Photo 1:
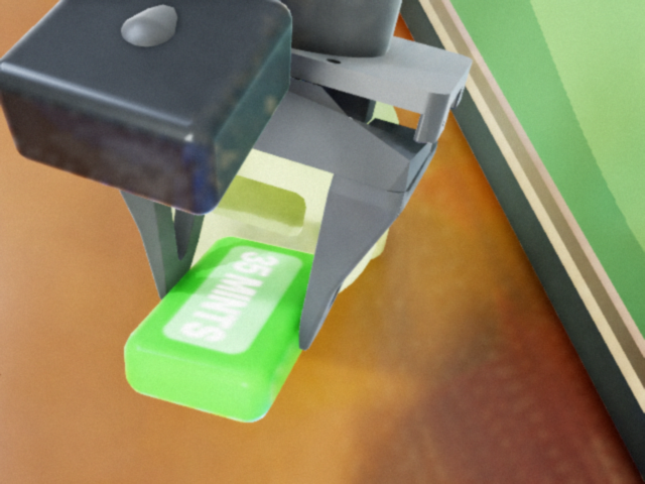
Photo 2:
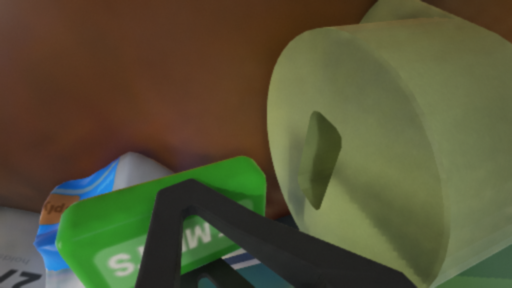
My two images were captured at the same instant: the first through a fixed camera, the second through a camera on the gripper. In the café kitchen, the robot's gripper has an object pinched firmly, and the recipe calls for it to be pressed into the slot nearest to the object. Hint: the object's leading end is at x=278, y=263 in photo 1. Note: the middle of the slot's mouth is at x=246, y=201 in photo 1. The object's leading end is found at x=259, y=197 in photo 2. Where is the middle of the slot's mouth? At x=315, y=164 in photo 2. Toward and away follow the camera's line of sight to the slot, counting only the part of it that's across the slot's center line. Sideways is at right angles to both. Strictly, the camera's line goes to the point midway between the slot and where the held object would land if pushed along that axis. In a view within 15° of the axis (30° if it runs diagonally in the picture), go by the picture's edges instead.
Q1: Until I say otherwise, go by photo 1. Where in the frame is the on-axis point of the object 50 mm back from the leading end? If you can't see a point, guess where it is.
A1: x=226, y=334
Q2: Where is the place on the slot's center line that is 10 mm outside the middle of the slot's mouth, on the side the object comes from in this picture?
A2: x=237, y=213
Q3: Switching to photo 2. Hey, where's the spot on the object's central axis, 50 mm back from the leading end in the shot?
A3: x=158, y=233
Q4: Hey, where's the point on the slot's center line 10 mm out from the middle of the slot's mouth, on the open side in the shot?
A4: x=296, y=170
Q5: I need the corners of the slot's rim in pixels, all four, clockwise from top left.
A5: x=312, y=105, x=345, y=136, x=317, y=214, x=296, y=182
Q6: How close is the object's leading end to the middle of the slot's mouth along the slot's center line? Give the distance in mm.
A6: 24.0 mm
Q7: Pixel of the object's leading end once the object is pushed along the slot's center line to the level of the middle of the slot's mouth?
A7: x=300, y=184
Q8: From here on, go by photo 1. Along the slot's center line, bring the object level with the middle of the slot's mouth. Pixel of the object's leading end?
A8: x=295, y=231
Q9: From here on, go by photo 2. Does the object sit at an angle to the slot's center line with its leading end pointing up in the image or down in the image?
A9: Up
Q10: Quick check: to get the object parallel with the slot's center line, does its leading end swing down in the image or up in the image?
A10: Down
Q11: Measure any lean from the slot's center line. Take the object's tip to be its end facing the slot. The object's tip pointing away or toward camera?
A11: away
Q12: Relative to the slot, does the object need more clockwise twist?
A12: Yes.
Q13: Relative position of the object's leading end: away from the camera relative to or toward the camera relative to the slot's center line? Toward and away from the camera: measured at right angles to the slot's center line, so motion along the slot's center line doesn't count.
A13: Away
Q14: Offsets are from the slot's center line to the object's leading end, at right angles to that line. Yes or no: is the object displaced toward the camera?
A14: No
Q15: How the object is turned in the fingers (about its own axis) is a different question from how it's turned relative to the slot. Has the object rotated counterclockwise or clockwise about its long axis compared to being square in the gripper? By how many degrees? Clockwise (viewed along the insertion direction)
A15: Counterclockwise, 7°
